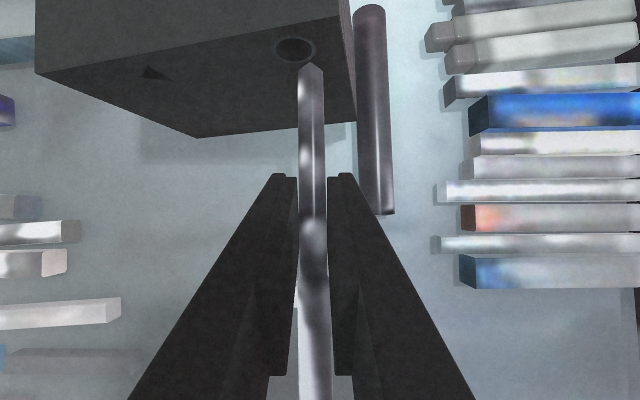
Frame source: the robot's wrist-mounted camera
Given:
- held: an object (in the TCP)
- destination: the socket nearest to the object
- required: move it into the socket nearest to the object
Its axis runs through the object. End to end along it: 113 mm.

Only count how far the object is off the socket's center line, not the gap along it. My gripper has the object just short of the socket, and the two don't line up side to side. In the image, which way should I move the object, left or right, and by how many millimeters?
Left, 5 mm
